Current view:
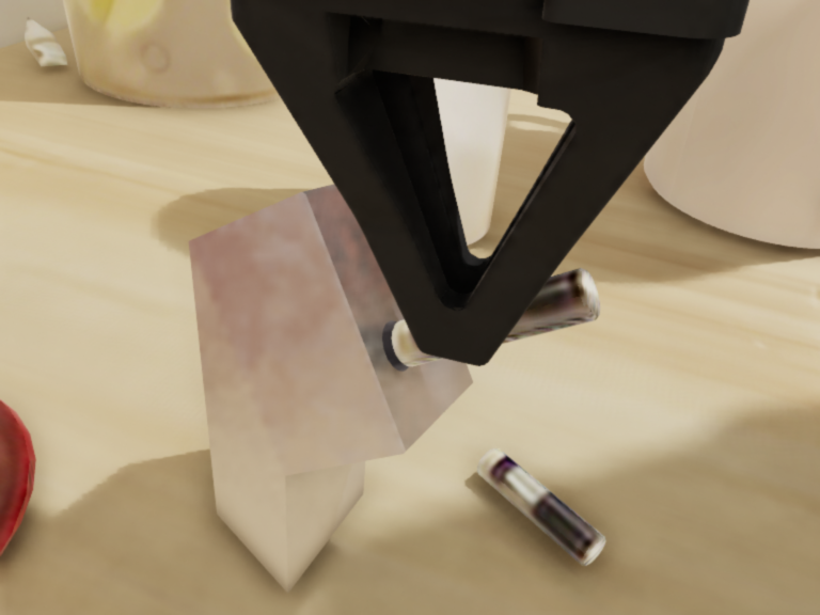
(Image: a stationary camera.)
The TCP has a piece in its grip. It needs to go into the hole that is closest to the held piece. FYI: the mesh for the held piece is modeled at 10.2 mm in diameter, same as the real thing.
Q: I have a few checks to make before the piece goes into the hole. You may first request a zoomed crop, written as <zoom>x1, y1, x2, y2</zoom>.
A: <zoom>340, 290, 450, 400</zoom>
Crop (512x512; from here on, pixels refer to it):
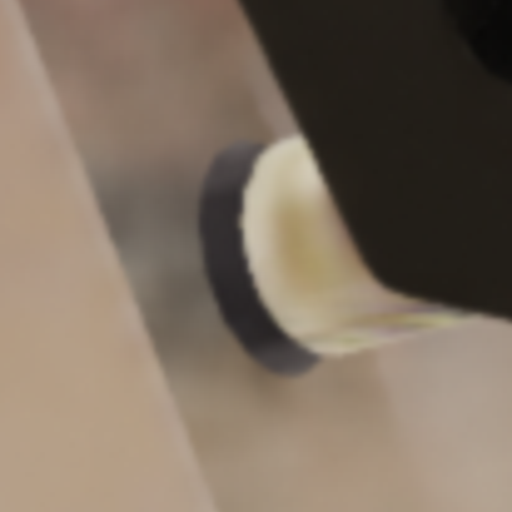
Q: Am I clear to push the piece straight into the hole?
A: Not yet. Shift the piece 0.8 mm nearer to the camera. Then slide it straight in.
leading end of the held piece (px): x=282, y=255
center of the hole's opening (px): x=269, y=257
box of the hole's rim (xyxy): [198, 141, 336, 376]
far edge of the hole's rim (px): x=328, y=241
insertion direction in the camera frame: [-0.83, 0.25, 0.49]
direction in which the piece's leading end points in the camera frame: [-0.83, 0.25, 0.49]
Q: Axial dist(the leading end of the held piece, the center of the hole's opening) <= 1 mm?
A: yes
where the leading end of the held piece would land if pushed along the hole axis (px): x=277, y=256
